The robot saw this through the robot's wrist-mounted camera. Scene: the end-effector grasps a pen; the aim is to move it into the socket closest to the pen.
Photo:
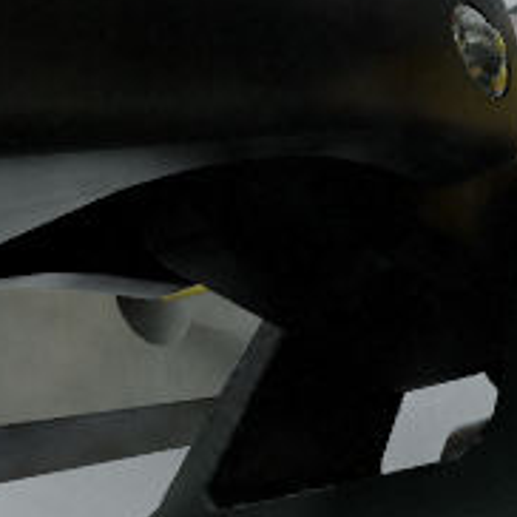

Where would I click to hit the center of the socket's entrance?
[154, 290]
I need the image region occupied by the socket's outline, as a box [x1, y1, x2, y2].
[112, 237, 193, 345]
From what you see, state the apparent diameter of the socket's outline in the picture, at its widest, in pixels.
111 px
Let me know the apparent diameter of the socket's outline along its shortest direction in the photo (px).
76 px
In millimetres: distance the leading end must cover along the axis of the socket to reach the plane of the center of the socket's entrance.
5 mm
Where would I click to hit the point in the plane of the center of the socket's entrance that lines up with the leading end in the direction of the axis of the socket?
[134, 299]
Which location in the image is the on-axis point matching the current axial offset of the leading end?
[181, 277]
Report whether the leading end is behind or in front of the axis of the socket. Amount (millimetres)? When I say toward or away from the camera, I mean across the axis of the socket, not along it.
in front, 4 mm
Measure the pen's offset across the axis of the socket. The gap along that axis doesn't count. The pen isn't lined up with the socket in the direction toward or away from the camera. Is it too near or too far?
Too near
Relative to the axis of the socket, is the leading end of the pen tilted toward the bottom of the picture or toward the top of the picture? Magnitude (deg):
0.0°
